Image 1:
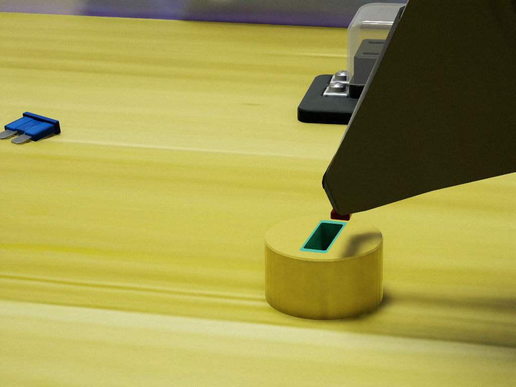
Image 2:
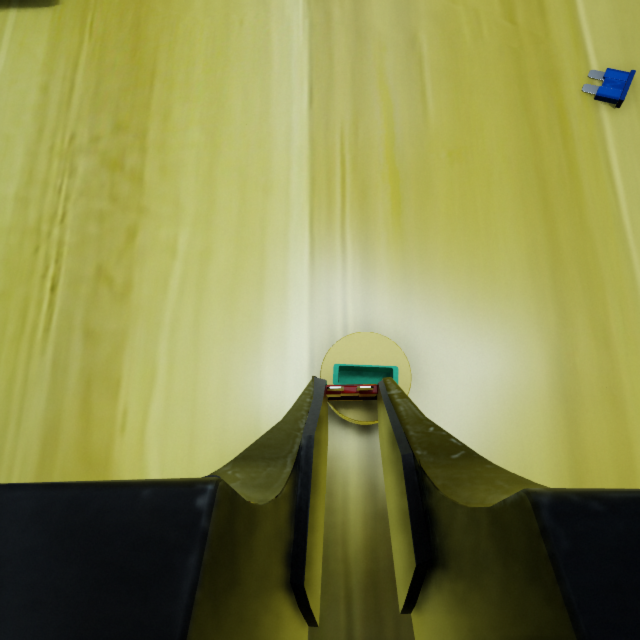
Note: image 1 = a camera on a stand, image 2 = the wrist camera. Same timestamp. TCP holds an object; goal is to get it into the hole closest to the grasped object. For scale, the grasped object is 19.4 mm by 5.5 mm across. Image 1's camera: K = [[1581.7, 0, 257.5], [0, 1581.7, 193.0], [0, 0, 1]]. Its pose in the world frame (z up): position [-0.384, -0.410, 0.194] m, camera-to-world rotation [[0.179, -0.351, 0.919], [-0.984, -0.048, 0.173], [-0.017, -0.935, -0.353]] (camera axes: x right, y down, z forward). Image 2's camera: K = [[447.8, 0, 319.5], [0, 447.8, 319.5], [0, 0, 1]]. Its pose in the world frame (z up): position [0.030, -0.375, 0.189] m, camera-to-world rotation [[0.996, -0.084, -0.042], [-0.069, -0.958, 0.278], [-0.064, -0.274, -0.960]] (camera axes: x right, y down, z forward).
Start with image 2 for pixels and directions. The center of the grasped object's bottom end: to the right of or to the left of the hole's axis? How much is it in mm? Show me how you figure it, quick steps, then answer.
Bottom at (349, 392), hole at (365, 375)
Gap along the axis ≈ 11.7 mm
Pushed straight in, it lands at (349, 396)
Its miss has a component of 16.5 px to the left
Scale that way ≈ 2.65 px/mm
Offset = 16.5 / 2.65 = 6.2 mm
Final answer: 6.2 mm left
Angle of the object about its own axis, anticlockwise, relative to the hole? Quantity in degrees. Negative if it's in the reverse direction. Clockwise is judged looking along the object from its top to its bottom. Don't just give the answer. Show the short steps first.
Across its bottom, its midline runs from (322, 393) to (377, 392)
Matched to the hole, that would run from (322, 391) to (377, 394)
So it's rolled about 3° anticlockwise
Final answer: +3
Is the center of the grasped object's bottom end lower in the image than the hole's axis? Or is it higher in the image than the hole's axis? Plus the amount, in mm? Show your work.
Bottom at (349, 392), hole at (365, 375)
Gap along the axis ≈ 11.7 mm
Pushed straight in, it lands at (349, 396)
Its miss has a component of 20.9 px toward the bottom of the picture
Scale that way ≈ 2.65 px/mm
Offset = 20.9 / 2.65 = 7.9 mm
Final answer: 7.9 mm lower
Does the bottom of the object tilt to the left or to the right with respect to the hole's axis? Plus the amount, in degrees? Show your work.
Bottom at (349, 392)
10 mm back along its center line: (349, 390)
If it were straight, that would be at (349, 389)
The difference has a component of 0.4 px to the right
At about 3.04 px/mm, that's 0.4 / 3.04 = 0.1 mm
Its top leans asin(0.1 / 10) = 1° that way, so its bottom points to the left
Final answer: 1° left
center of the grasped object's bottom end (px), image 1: (346, 208)
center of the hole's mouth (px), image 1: (323, 236)
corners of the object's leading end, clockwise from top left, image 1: (343, 196), (361, 197), (349, 221), (329, 219)
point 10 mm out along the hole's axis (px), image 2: (366, 371)
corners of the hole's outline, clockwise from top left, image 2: (338, 365), (393, 367), (393, 385), (337, 383)
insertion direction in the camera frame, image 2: [0.06, 0.27, 0.96]
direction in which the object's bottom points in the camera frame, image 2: [0.05, 0.25, 0.97]
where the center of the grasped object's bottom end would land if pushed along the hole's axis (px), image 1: (345, 246)
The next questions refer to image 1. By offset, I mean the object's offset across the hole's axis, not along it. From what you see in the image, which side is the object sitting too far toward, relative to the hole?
The right
